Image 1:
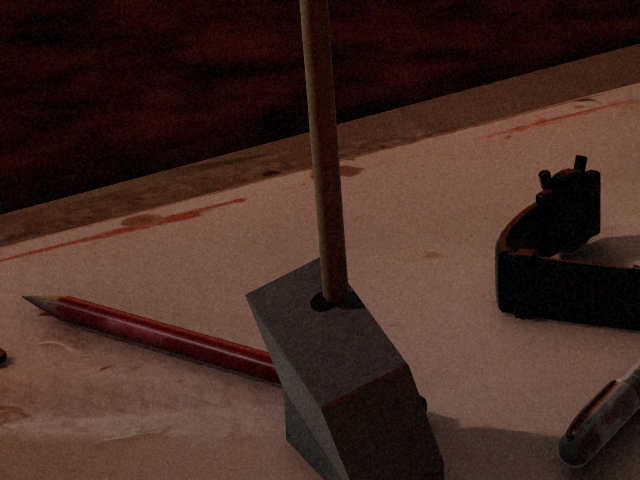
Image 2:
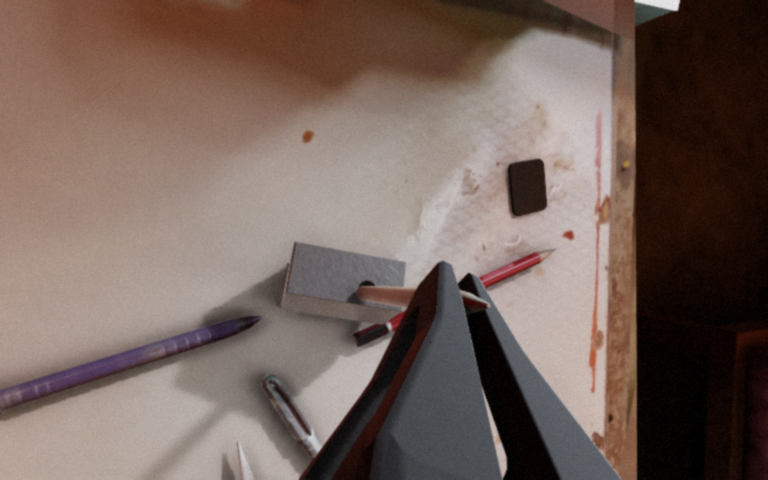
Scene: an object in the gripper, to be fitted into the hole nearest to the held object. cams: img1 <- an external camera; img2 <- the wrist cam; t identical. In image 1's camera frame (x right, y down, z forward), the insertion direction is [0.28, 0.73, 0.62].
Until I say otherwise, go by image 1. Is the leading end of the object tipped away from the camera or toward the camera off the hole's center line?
Toward
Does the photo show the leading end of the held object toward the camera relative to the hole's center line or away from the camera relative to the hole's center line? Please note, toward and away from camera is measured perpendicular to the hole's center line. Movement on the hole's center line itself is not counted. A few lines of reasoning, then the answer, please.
Image 1: leading end at [336, 297], hole at [325, 300]
Image 2: leading end at [362, 293], hole at [367, 289]
Let g be the gap along the axis, d the offset away from image 1's camera, and s the offset to the right in image 1
s ≈ 3.2 mm
In image 1 it looks -0.2 mm out along the axis: 0.77 g + 0.64 d = -0.2
In image 2 it looks -0.2 mm across the axis (right is positive): 0.9 d + 0.43 s = -0.2
Solving: g = 1.2 mm, d = -1.8 mm
Answer: Toward
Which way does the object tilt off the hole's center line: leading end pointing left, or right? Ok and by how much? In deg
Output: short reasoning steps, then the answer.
Leading end at [336, 297]
50 mm back along its center line: [324, 144]
If it were straight, that would be at [285, 164]
The difference has a component of 43.4 px right
At about 3.7 px/mm, that's 43.4 / 3.7 = 11.7 mm
Its rear end leans asin(11.7 / 50) = 14° that way, so its leading end points left
Answer: 14° left
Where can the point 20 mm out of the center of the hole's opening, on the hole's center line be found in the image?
[305, 249]
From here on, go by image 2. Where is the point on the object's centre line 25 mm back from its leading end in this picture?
[374, 294]
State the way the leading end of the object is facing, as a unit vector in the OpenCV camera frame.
[-0.26, 0.08, 0.96]
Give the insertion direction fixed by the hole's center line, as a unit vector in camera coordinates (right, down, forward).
[-0.25, 0.33, 0.91]
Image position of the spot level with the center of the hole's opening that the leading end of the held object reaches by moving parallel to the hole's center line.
[362, 293]
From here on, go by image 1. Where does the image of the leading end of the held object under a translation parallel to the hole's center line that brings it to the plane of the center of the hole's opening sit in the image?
[337, 300]
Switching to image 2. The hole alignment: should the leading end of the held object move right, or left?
Right
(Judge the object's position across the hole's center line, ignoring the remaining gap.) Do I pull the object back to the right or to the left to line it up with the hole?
right
